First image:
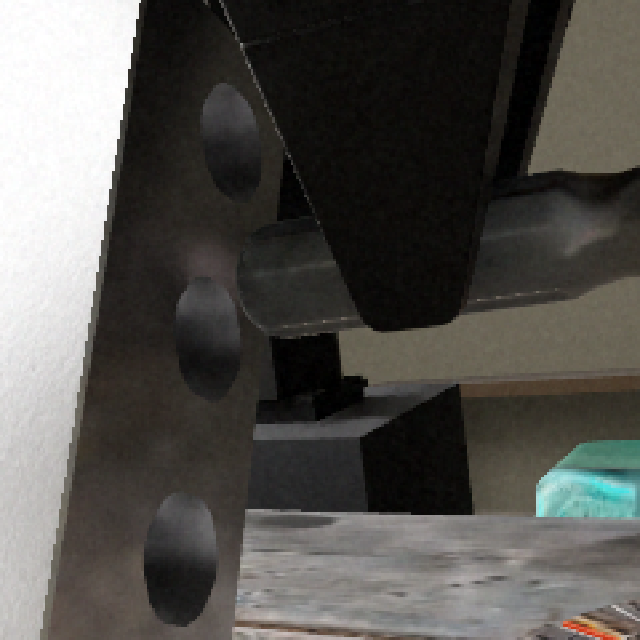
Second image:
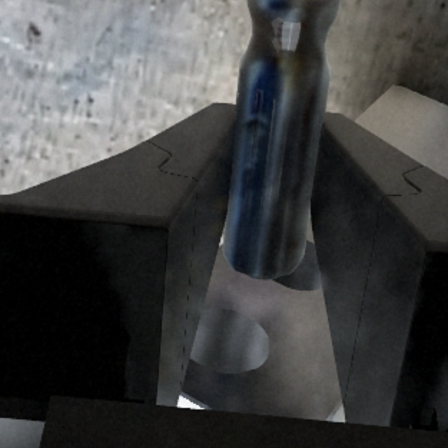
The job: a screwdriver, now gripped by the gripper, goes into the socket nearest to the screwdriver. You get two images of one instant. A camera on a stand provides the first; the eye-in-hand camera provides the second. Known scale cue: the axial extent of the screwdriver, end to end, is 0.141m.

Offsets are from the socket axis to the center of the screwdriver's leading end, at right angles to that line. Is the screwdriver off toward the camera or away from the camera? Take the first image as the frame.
away from the camera
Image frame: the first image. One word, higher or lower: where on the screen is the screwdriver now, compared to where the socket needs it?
higher
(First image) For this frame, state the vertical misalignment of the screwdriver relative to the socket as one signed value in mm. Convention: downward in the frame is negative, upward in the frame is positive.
+7 mm
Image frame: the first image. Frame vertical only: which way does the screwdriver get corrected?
Toward the bottom
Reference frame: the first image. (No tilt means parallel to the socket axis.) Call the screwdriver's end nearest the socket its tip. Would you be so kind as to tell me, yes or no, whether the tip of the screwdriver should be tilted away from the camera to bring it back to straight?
Yes
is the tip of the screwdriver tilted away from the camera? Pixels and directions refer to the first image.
no
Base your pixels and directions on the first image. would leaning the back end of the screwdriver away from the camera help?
no
